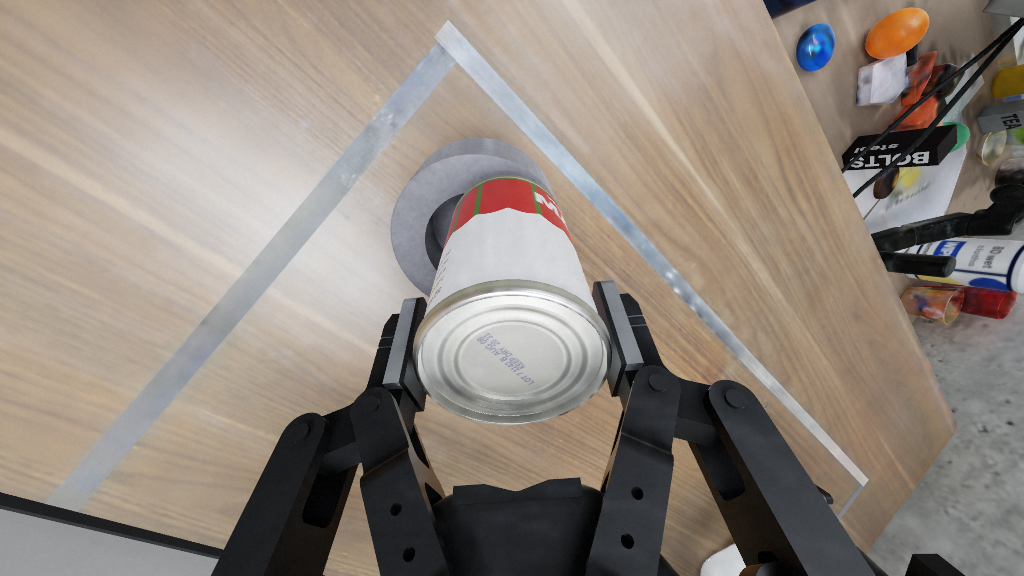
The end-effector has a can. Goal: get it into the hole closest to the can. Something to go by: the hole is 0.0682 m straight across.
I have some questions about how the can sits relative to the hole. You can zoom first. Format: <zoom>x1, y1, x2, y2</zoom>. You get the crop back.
<zoom>330, 0, 690, 360</zoom>
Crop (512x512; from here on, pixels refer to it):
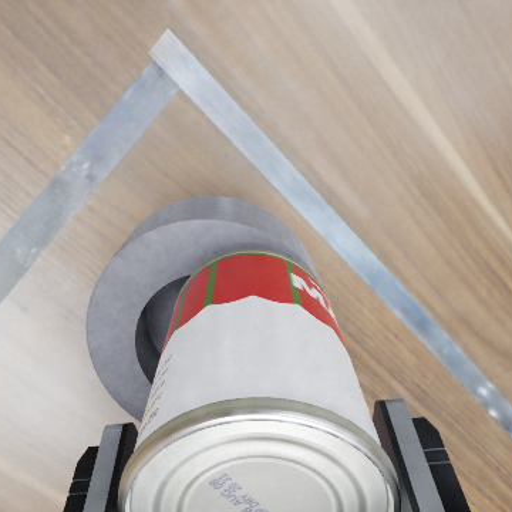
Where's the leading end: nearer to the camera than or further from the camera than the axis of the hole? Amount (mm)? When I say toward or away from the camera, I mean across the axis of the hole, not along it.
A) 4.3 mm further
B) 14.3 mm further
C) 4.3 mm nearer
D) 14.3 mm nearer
D
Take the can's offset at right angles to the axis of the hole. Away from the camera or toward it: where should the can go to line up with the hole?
Away from it
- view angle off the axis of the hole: 27 deg
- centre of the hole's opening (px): x=212, y=349
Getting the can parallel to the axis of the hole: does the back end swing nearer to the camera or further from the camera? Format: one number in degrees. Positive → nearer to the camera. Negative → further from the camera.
2
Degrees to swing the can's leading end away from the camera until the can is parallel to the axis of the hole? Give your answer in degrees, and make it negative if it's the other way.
2
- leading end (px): x=253, y=330
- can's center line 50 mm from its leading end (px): x=255, y=400
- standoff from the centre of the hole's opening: 9.7 mm
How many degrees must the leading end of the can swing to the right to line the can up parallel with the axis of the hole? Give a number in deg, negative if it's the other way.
-1
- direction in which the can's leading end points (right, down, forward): [-0.03, -0.59, 0.81]
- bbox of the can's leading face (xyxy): [172, 248, 333, 396]
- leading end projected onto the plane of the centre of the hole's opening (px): x=252, y=320
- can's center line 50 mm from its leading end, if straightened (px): x=257, y=396
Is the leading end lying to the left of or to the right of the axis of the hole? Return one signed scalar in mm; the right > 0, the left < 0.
17.3
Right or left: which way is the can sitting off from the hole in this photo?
right
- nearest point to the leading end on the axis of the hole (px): x=211, y=359
